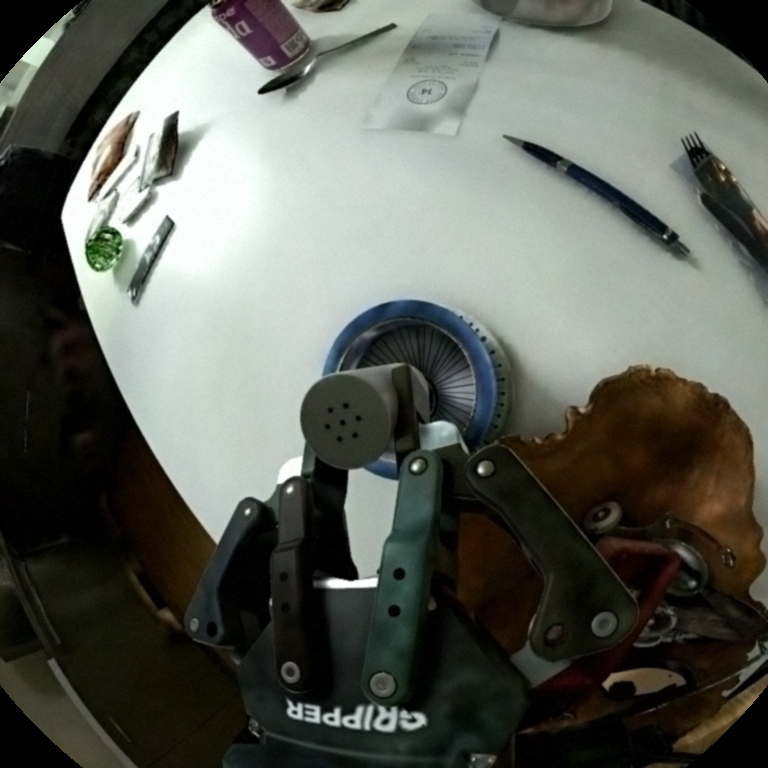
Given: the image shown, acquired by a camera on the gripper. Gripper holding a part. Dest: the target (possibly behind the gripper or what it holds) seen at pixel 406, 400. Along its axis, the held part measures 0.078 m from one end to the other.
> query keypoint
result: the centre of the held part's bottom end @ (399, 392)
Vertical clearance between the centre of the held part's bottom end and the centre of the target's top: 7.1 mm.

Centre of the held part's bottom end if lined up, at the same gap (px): (403, 400)
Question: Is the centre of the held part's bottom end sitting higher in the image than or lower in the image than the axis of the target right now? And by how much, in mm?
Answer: Higher, 4.6 mm
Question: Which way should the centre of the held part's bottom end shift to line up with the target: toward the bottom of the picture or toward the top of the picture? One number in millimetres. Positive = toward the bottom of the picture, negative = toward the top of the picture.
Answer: 4.6
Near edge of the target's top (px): (433, 397)
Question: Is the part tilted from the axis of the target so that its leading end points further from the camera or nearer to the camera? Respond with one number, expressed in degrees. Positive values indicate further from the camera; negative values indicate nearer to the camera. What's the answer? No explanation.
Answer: 3
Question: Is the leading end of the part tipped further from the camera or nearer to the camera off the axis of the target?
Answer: Further
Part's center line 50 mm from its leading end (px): (370, 407)
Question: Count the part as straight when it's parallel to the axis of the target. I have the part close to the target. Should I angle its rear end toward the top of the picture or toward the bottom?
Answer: Top
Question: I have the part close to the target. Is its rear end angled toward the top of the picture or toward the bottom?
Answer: Bottom
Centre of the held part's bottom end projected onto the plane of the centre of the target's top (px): (403, 392)
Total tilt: 7 degrees
